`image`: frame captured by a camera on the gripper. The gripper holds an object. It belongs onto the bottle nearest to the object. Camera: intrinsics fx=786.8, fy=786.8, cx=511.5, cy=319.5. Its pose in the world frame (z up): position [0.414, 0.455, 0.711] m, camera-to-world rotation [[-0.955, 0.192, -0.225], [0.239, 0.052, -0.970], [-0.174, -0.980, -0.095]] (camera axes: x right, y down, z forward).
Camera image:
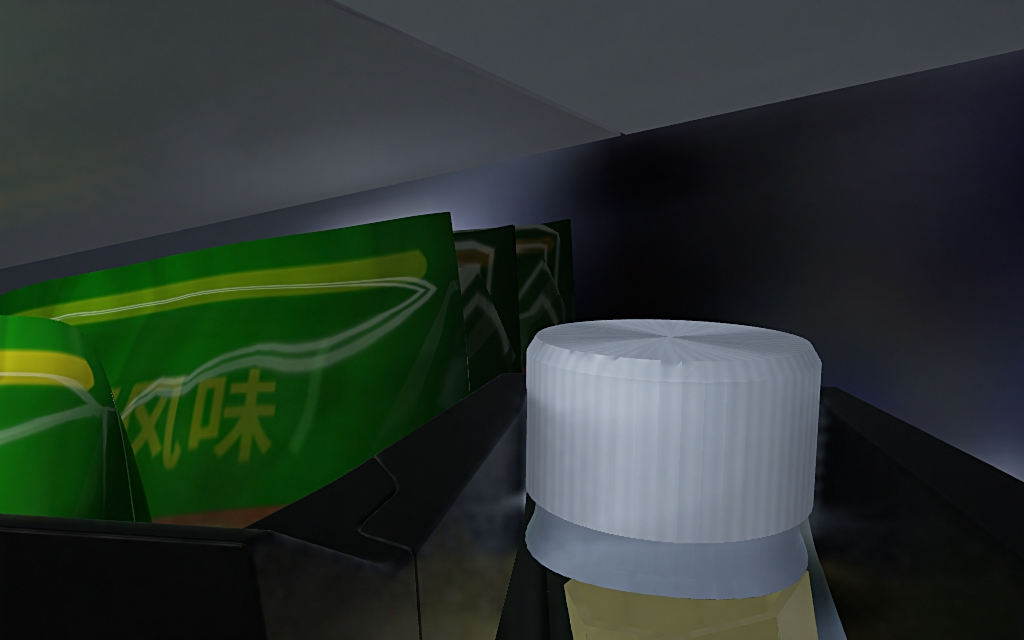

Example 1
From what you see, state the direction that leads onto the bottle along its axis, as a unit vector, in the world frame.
[0.00, 0.00, -1.00]

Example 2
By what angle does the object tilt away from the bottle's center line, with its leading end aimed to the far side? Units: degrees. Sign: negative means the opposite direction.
+1

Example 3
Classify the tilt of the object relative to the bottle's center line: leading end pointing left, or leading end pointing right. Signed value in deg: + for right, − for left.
-11

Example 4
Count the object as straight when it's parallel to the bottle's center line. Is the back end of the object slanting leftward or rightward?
It slants rightward.

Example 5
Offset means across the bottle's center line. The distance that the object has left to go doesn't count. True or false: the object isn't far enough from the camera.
False

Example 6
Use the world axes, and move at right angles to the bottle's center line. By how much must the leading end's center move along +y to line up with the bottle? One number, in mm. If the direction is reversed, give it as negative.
+2.8

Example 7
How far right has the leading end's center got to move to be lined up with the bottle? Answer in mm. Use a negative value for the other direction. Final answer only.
+1.3

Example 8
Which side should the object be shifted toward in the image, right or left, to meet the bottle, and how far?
Right, 1.3 mm

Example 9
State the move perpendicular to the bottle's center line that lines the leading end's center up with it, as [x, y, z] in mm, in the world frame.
[-0.3, 2.8, 0.0]
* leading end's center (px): [662, 532]
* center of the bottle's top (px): [680, 578]
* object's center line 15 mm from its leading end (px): [666, 422]
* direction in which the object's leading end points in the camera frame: [-0.01, 0.99, 0.13]
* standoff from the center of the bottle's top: 5.4 mm
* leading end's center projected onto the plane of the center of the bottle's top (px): [669, 571]
